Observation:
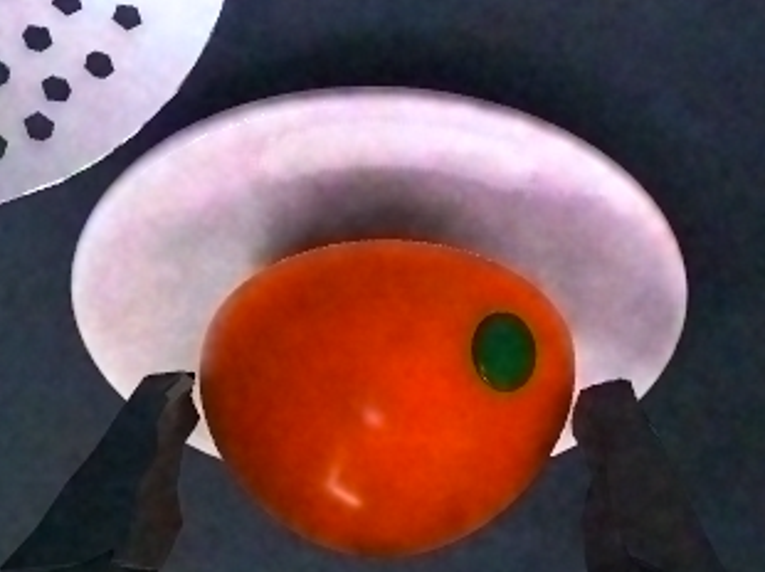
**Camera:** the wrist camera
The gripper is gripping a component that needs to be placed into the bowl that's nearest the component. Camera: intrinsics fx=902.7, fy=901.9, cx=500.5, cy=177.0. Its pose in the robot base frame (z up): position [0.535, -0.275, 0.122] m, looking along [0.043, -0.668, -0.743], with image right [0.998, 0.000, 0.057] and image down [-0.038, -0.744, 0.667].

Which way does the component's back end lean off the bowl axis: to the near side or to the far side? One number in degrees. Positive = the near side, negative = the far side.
1

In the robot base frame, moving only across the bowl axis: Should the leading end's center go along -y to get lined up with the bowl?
Yes

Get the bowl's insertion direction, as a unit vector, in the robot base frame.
[0.00, 0.00, -1.00]

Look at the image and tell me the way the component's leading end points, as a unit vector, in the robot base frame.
[0.00, -0.03, -1.00]

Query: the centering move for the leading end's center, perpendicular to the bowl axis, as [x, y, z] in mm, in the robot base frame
[-1.1, -3.5, 0.0]

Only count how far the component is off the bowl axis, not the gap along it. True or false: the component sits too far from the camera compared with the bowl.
False

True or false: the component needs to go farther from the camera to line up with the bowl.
True

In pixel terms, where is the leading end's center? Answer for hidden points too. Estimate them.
(391, 368)

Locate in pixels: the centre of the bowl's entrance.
(388, 339)

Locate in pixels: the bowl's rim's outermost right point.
(652, 345)

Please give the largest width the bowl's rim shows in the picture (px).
556

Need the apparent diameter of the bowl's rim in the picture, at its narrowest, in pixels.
349

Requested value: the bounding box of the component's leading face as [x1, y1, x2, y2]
[202, 237, 574, 469]

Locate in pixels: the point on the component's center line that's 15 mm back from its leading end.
(387, 452)

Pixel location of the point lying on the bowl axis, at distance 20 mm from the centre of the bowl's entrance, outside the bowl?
(383, 445)

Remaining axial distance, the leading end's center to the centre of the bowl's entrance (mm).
8 mm

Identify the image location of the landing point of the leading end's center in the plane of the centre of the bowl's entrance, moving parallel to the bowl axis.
(393, 326)
